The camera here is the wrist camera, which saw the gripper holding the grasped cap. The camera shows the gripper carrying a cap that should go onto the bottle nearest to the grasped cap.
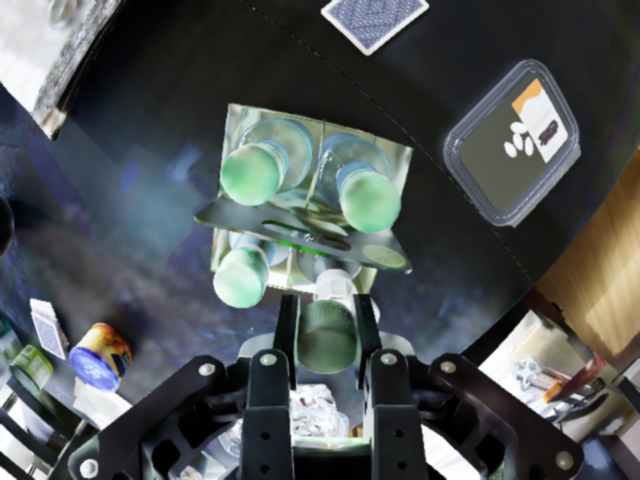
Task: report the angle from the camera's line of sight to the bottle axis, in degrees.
36 deg
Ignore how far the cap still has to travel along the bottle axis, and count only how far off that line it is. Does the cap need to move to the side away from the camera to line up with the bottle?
Yes
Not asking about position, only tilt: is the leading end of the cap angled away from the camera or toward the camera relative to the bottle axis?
Away
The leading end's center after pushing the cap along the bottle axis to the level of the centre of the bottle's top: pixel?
[325, 302]
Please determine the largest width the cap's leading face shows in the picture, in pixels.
56 px
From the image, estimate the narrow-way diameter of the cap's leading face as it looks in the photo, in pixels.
46 px
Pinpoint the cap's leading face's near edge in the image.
[324, 299]
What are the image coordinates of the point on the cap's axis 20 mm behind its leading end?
[326, 352]
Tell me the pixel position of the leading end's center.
[326, 323]
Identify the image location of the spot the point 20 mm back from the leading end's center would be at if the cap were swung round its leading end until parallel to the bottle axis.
[327, 354]
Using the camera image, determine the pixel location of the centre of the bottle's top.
[336, 310]
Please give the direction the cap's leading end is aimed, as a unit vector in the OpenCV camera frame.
[0.00, -0.32, 0.95]
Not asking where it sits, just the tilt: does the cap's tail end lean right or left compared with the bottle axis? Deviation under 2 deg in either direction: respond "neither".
neither
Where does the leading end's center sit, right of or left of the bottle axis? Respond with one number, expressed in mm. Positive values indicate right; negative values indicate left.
-5.5
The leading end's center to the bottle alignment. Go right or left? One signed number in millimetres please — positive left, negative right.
-5.5
